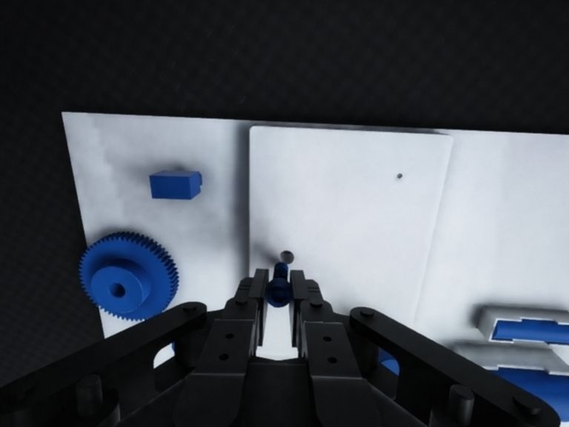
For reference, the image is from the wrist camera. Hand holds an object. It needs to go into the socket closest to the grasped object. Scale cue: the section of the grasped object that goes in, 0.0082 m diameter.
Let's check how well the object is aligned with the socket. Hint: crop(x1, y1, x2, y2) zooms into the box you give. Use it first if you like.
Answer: crop(230, 230, 330, 330)
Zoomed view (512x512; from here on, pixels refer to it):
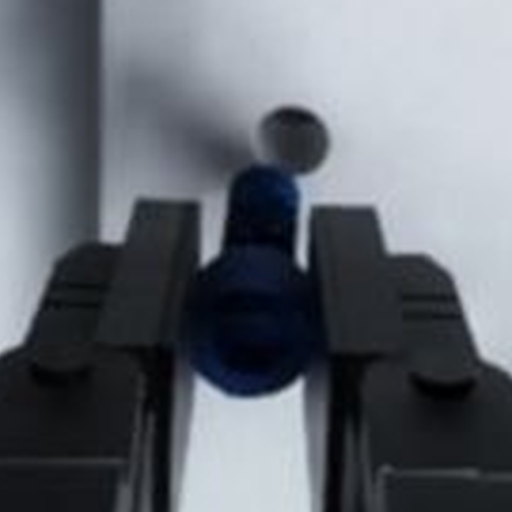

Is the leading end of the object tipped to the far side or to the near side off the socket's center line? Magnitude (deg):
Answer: Near side, 1.5°

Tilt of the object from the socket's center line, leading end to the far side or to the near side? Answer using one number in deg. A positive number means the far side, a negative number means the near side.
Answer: -1.5

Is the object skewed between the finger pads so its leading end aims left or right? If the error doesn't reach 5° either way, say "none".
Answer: none

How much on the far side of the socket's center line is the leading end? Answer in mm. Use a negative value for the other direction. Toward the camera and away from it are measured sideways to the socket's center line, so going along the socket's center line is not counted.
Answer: 4.4

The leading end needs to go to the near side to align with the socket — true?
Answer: Yes
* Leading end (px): (264, 195)
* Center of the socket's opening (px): (290, 142)
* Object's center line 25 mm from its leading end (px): (251, 325)
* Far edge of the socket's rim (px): (286, 176)
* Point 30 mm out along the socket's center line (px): (276, 283)
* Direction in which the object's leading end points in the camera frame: [0.04, -0.34, 0.94]
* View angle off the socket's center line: 27.3°
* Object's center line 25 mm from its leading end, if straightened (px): (248, 319)
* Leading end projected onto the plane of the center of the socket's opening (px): (267, 173)
